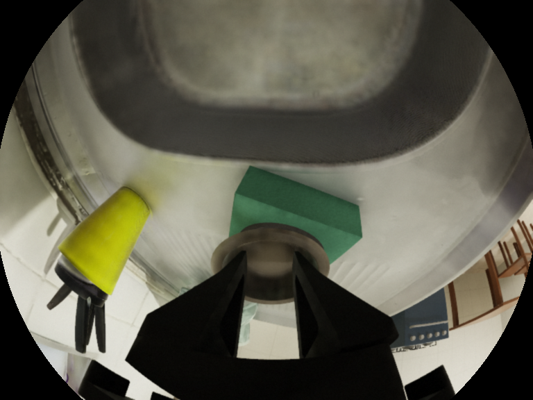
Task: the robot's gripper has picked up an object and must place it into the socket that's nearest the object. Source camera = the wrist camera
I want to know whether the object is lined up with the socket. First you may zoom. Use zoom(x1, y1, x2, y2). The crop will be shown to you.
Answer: zoom(170, 140, 350, 320)
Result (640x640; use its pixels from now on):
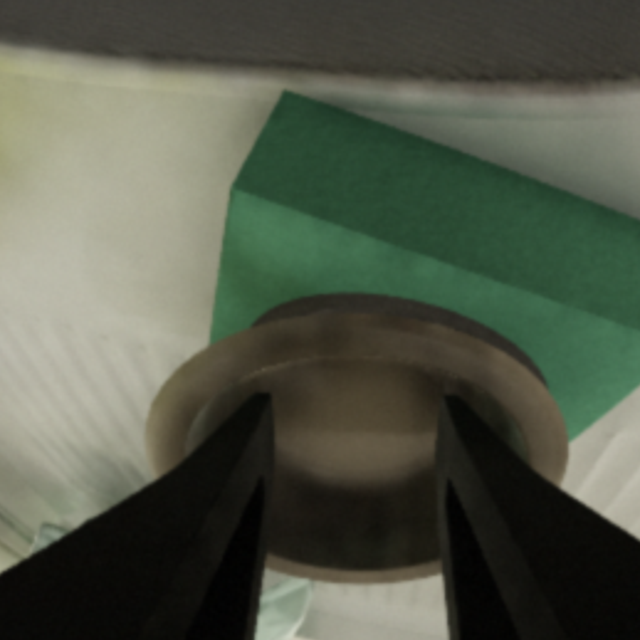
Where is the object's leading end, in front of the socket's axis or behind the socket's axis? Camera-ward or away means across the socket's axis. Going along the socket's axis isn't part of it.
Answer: in front
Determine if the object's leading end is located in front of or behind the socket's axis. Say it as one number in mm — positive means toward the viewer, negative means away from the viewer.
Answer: 8.6
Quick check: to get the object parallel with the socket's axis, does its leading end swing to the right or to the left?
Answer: right
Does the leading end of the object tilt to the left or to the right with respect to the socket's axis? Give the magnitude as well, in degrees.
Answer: 9.5° left
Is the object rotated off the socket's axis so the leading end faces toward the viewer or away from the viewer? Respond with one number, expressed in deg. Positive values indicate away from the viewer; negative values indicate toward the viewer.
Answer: 17.5
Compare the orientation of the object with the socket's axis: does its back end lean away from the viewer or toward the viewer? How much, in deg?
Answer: 17.5° toward
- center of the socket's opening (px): (392, 392)
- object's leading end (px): (358, 408)
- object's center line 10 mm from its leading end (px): (356, 449)
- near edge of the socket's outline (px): (414, 314)
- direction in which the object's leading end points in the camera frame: [0.05, -0.48, 0.88]
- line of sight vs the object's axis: 45.6°
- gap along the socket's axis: 9.9 mm
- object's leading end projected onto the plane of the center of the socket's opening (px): (370, 364)
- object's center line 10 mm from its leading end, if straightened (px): (344, 457)
